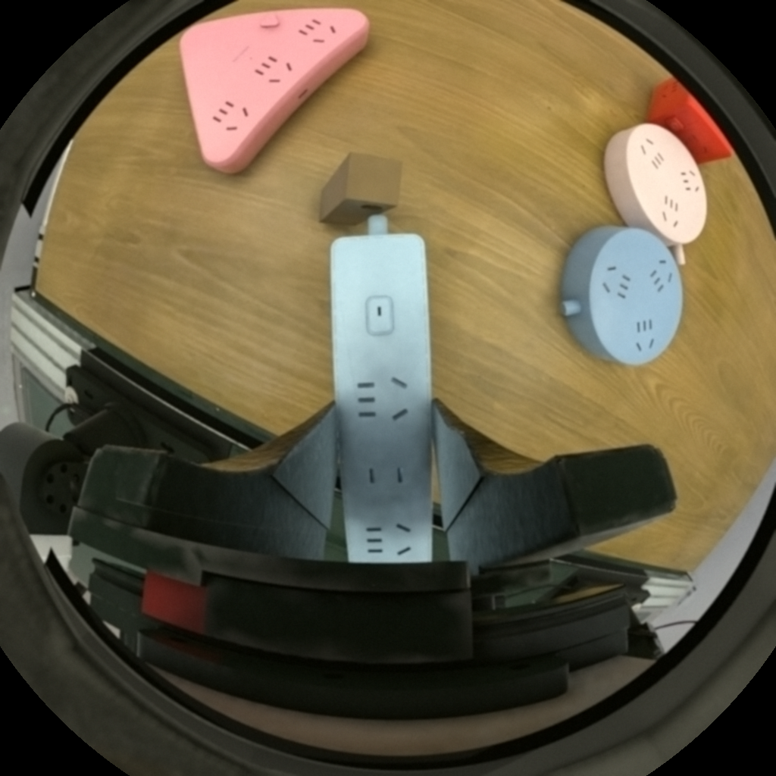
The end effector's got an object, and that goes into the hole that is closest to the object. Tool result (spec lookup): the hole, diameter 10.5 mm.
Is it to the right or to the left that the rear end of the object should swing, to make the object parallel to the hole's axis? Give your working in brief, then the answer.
Leading end at (377, 218)
50 mm back along its center line: (380, 314)
If it were straight, that would be at (369, 315)
The difference has a component of 10.5 px to the right
At about 2.04 px/mm, that's 10.5 / 2.04 = 5.1 mm
Its rear end leans asin(5.1 / 50) = 6° that way, so its leading end points to the left
=> left
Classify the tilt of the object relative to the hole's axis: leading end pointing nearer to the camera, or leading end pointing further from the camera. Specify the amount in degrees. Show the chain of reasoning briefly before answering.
If it were straight, the object would be seen about 79° from end-on
It's seen about 65° from end-on
Its rear end leans 79 - 65 = 14° nearer to the camera, so its leading end points further from the camera
=> 14 degrees further
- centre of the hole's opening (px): (371, 207)
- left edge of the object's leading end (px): (367, 218)
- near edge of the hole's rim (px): (371, 204)
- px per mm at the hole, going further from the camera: 0.4
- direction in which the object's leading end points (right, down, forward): [-0.04, -1.00, -0.09]
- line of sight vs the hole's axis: 77 degrees
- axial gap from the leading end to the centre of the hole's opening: 3.6 mm
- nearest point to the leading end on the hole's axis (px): (370, 214)
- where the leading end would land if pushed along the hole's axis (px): (378, 211)
